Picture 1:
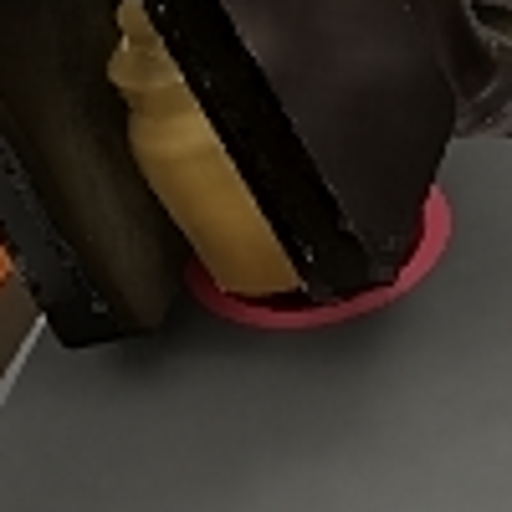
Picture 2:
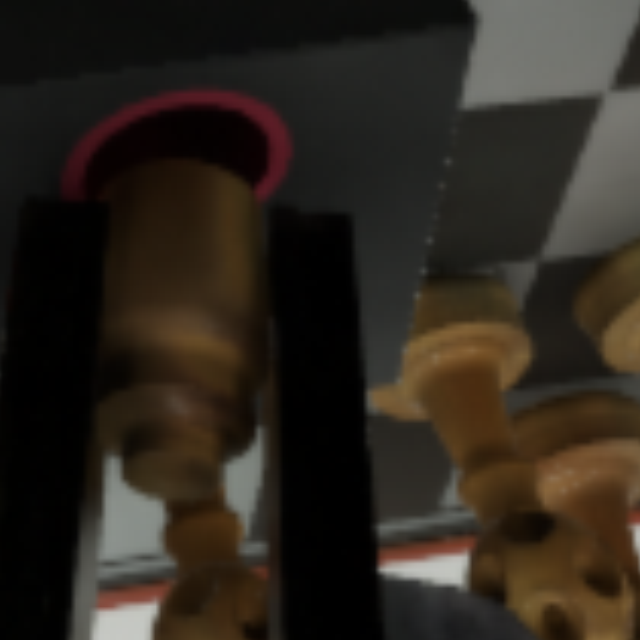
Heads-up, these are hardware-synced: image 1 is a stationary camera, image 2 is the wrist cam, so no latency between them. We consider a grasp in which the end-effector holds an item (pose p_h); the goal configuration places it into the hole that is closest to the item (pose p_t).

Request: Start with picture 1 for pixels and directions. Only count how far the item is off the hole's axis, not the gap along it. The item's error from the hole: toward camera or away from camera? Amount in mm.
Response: Toward camera, 2.0 mm.
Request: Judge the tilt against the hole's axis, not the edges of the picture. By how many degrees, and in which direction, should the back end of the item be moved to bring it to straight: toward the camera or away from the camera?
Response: 6°, toward the camera
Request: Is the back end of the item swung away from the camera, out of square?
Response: Yes
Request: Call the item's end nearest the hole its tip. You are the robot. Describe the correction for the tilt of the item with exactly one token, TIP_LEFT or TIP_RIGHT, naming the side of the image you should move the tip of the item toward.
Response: TIP_LEFT
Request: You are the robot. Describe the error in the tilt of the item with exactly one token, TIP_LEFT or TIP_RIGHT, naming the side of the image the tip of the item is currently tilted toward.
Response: TIP_RIGHT
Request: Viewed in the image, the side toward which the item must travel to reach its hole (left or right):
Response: Right
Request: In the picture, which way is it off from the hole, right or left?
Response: left
